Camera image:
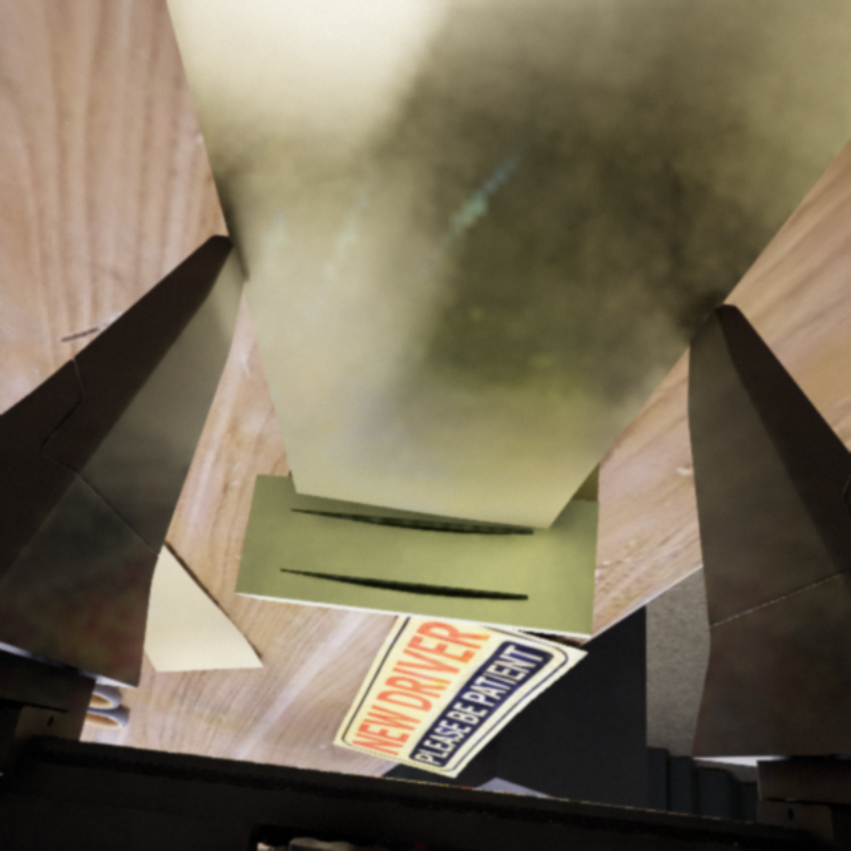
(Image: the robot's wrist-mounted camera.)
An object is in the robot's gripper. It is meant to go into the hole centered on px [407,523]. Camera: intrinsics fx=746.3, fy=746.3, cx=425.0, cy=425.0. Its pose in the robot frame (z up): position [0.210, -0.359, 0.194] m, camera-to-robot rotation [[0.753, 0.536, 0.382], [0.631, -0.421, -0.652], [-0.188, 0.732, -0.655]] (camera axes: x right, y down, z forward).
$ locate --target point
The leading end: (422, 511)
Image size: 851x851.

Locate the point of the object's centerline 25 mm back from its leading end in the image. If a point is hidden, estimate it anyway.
(428, 485)
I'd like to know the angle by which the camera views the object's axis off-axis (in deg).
18.0
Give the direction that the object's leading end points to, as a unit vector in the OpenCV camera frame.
[-0.07, 0.41, 0.91]
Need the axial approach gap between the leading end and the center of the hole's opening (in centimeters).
1.04
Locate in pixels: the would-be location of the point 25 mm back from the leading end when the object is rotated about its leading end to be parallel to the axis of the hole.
(406, 494)
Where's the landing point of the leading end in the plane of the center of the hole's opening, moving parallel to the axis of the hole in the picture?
(428, 517)
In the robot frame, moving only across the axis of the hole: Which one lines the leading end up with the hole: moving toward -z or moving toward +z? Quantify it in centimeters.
0.25 cm +z
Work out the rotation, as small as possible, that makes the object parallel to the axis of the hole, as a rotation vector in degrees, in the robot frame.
[10, 2, 13]
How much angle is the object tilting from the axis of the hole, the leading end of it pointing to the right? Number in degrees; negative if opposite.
-14.7
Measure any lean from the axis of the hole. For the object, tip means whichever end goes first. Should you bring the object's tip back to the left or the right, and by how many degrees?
The right, 14.7°
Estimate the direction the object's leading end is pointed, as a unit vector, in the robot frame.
[0.51, -0.81, -0.28]
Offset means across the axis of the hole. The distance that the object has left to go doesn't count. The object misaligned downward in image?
No
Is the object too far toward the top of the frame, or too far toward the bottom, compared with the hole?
Too far toward the top
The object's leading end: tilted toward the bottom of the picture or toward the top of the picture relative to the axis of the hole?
down
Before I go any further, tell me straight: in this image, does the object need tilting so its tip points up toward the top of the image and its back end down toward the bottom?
Yes
